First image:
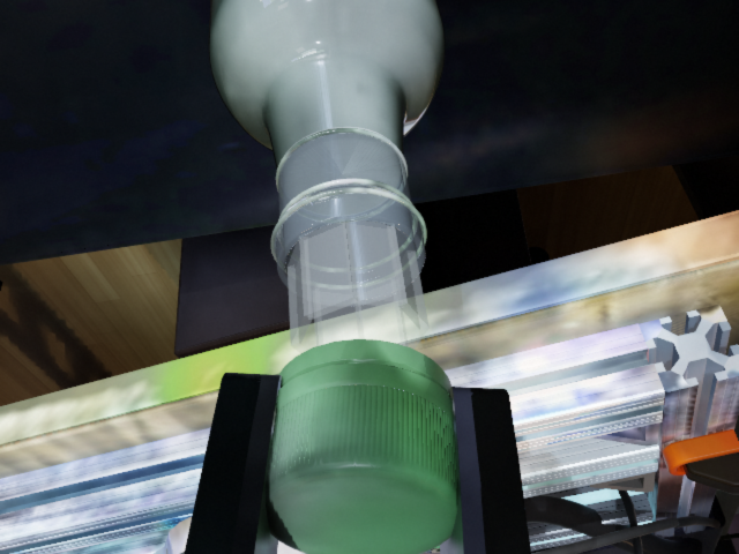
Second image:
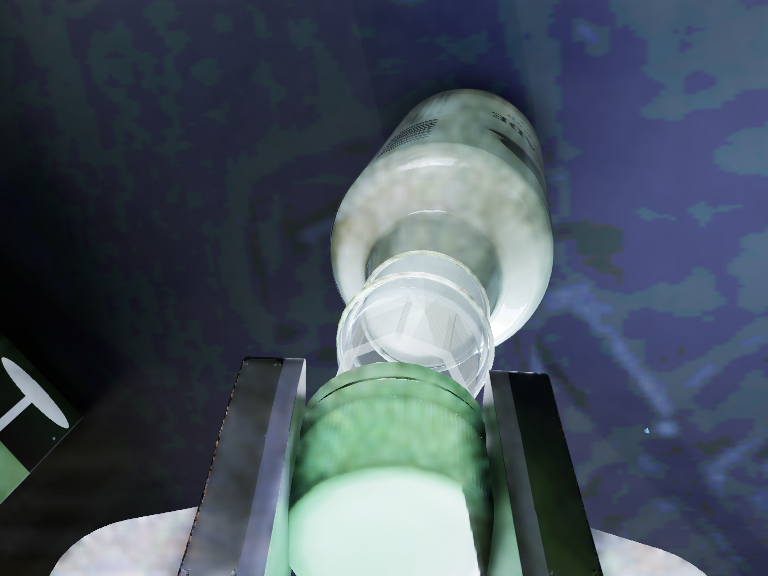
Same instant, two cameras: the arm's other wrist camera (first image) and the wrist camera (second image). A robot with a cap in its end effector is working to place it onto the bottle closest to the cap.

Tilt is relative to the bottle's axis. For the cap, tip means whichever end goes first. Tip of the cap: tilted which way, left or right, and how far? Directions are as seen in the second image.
9° to the left
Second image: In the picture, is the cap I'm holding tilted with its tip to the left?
Yes
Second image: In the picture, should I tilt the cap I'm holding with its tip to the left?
No
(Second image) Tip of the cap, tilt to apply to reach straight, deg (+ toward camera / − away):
-8°
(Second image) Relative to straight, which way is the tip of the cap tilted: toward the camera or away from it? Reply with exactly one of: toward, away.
toward
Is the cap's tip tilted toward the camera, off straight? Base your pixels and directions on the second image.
Yes.
